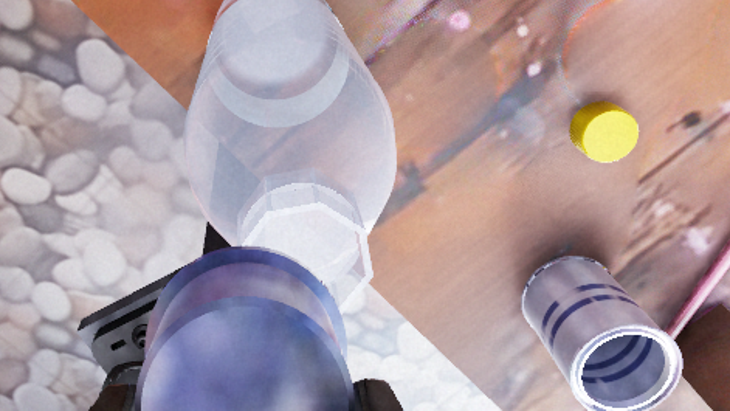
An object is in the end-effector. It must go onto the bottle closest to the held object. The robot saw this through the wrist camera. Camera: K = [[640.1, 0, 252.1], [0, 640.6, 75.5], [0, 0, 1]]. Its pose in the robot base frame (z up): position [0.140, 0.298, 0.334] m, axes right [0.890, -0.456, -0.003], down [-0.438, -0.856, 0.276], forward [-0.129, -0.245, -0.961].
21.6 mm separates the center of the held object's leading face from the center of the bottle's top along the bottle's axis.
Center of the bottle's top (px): (305, 264)
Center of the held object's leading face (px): (246, 344)
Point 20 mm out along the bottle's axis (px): (314, 331)
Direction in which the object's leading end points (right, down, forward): [0.00, -0.02, 1.00]
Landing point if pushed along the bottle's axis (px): (247, 270)
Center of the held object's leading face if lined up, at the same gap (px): (315, 337)
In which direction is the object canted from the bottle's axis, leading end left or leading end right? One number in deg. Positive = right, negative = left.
-1.1
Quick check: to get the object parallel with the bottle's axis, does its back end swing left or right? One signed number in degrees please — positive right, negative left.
-1.1
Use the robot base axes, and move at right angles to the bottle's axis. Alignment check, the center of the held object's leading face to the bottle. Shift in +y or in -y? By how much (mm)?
4.0 mm -y
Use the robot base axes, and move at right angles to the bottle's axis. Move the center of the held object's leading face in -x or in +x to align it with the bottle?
+x
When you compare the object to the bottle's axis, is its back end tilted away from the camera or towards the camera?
Towards
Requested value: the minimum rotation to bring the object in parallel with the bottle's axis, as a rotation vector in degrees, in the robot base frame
[13, -7, 0]
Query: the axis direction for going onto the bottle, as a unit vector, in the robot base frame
[0.00, 0.00, -1.00]
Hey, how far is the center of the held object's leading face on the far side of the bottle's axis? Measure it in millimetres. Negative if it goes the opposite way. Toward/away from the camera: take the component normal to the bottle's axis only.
+0.7
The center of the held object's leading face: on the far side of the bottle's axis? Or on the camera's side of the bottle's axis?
Far side
